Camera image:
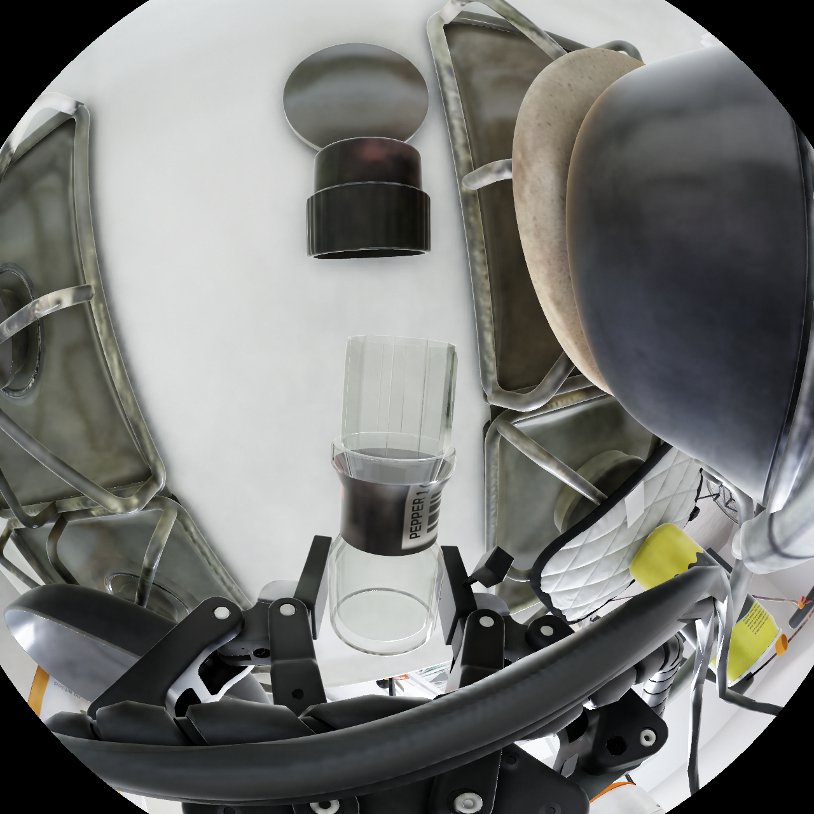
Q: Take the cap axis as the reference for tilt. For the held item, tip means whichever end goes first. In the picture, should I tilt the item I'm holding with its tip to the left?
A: Yes
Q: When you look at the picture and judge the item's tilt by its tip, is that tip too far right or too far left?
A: The tip is too far right.
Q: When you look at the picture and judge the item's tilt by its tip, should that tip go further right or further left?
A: The tip should go further left.
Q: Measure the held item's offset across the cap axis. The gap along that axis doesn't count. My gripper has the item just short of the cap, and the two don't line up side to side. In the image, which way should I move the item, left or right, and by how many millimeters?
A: Left, 10 mm
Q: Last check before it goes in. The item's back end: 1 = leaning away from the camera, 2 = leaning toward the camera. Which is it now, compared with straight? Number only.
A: 2
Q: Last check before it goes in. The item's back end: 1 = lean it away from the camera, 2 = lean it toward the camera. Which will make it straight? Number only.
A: 1
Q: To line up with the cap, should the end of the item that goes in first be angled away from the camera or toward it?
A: toward
